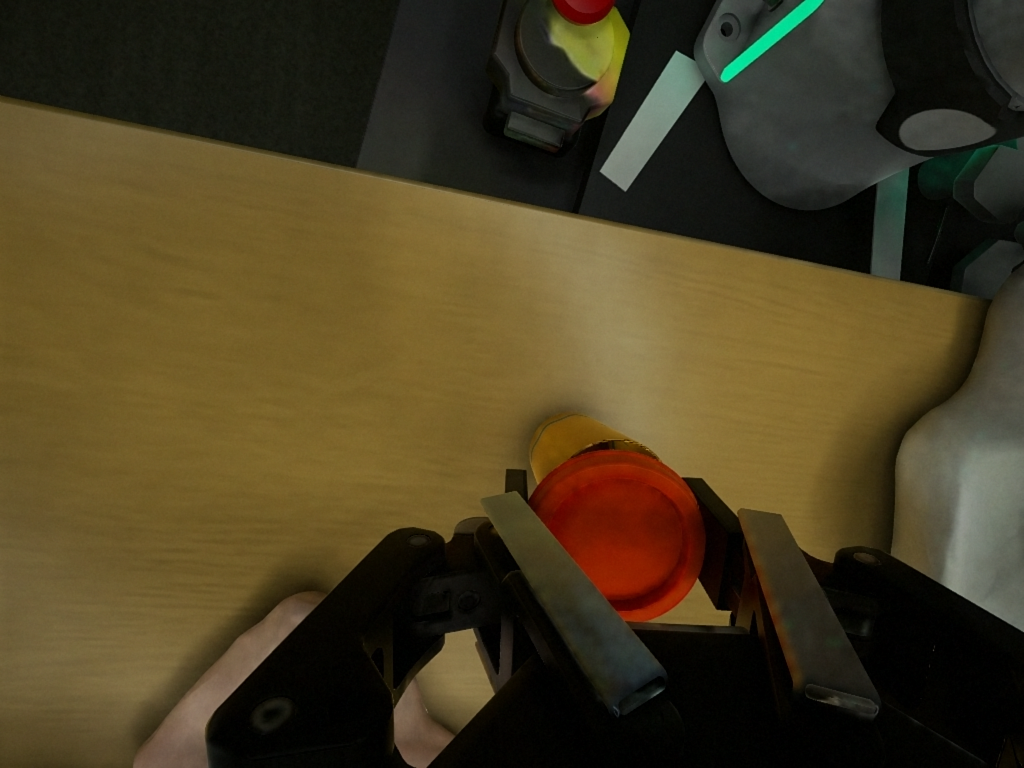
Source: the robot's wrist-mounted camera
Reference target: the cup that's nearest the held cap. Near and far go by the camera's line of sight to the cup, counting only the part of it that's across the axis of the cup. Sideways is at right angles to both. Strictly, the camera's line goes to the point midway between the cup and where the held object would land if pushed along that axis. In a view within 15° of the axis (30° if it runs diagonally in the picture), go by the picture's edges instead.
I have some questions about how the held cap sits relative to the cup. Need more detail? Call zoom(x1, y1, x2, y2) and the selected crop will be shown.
zoom(410, 360, 800, 750)
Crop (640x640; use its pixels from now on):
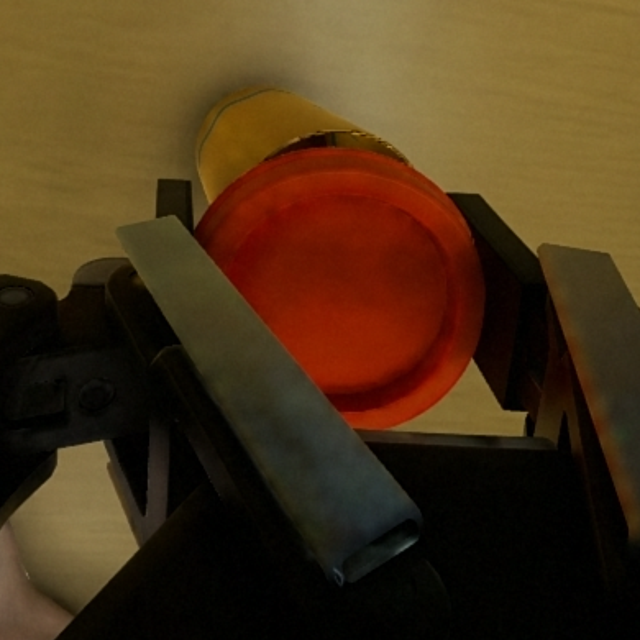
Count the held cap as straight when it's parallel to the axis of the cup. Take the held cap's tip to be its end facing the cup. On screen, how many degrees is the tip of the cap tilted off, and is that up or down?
10°, up
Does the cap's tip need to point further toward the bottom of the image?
Yes
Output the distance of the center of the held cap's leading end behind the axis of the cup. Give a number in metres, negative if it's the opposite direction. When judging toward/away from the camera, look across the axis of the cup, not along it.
-0.008
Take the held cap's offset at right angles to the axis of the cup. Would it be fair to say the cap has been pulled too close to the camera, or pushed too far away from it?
pulled
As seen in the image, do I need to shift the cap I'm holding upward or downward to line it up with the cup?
upward
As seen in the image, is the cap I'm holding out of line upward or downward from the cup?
downward
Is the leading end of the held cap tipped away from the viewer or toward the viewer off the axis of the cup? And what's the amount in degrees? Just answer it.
6° away
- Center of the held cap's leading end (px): (329, 286)
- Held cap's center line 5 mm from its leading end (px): (336, 300)
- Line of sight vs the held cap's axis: 30°
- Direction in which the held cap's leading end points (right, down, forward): [-0.03, -0.19, 0.98]
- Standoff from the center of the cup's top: 0.025 m
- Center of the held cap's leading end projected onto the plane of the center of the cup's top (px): (281, 235)
